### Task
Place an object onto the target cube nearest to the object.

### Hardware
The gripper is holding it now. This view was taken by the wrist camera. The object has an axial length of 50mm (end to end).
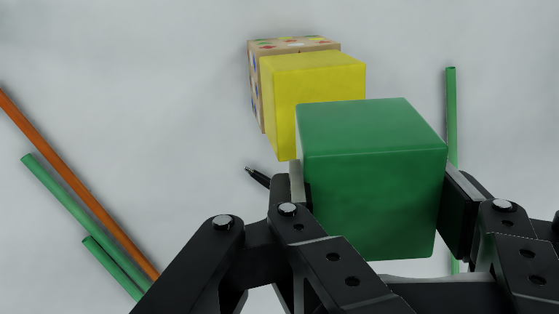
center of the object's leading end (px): (348, 148)
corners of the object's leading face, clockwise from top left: (294, 102), (405, 95), (396, 190), (297, 195)
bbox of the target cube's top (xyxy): [271, 62, 366, 163]
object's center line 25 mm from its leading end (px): (359, 175)
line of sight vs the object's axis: 29°
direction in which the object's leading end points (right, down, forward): [-0.03, -0.46, 0.89]
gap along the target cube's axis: 33.2 mm
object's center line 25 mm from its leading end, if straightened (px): (368, 170)
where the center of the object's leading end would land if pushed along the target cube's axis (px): (328, 126)
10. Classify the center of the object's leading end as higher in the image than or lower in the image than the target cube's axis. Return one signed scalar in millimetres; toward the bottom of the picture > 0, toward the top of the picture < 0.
7.0
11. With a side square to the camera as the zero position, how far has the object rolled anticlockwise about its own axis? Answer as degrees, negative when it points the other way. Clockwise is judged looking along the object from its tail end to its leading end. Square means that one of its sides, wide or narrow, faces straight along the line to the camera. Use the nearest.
-21
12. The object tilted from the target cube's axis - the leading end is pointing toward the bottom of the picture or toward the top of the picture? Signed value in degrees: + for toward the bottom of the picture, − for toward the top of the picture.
-5
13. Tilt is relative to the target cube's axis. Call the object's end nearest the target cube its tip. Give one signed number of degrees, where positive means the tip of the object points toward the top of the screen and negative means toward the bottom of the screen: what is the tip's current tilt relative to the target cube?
5
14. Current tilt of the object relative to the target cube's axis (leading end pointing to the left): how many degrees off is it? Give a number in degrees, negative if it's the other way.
-8
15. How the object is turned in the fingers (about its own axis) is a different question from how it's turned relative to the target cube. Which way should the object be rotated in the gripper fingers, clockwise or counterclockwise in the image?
Clockwise
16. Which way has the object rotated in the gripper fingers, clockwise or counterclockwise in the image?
Counterclockwise
